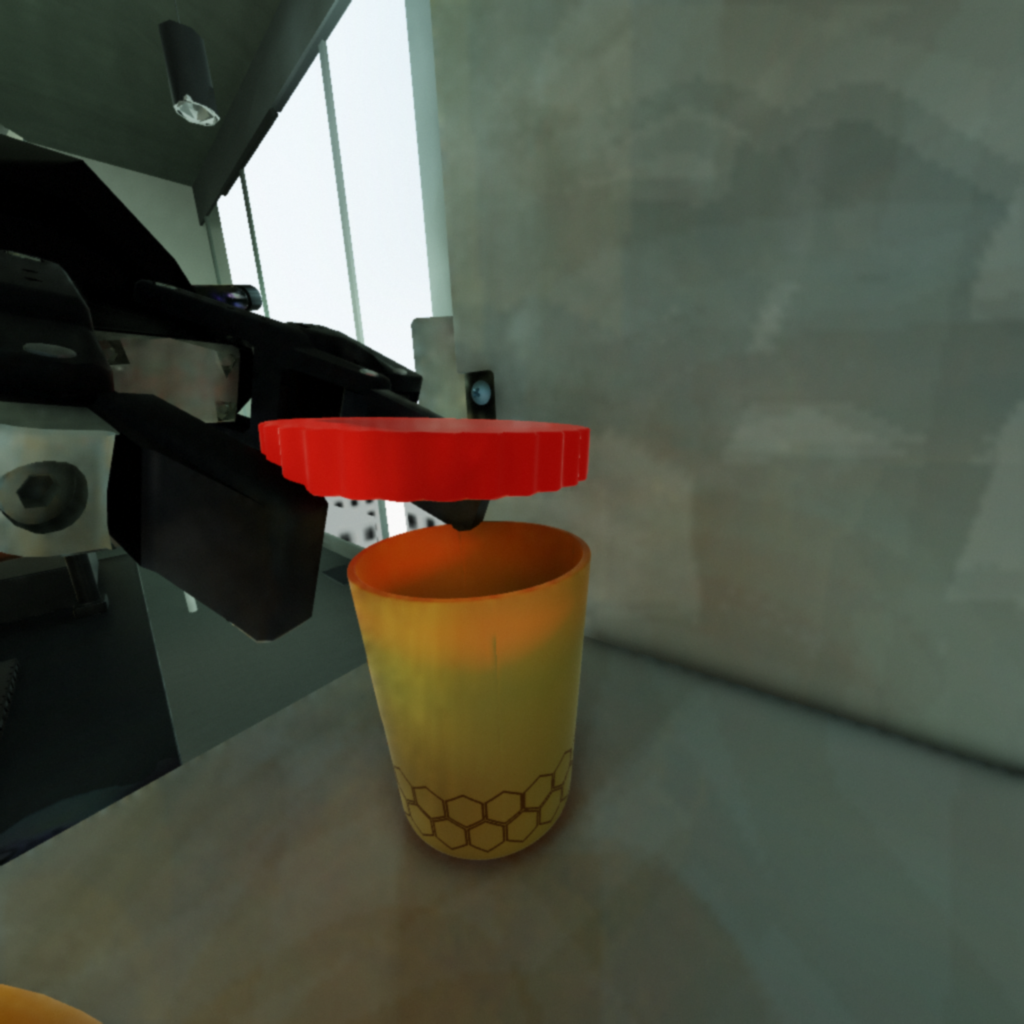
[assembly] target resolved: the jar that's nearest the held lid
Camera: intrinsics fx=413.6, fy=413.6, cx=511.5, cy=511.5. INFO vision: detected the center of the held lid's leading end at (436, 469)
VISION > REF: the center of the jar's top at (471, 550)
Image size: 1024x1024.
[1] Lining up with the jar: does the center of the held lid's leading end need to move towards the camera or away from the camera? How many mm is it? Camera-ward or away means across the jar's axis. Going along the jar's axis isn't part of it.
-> away, 5.4 mm
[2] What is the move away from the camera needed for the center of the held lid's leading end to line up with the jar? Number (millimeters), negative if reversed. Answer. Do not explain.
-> 5.4
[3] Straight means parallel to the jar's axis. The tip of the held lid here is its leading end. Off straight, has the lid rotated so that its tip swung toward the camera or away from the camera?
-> Away from the camera
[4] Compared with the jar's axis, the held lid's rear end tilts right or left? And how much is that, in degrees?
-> right, 4 degrees
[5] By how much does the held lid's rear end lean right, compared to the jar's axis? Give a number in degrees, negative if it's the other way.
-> 4
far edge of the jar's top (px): (466, 521)
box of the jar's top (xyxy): [347, 520, 589, 601]
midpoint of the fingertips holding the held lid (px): (433, 526)
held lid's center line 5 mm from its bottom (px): (436, 439)
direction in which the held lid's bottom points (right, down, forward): [-0.02, 0.97, 0.25]
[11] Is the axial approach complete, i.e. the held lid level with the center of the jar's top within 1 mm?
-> no
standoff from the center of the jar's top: 16.6 mm
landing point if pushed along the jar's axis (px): (444, 562)
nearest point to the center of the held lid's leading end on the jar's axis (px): (465, 464)
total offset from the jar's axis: 7.4 mm
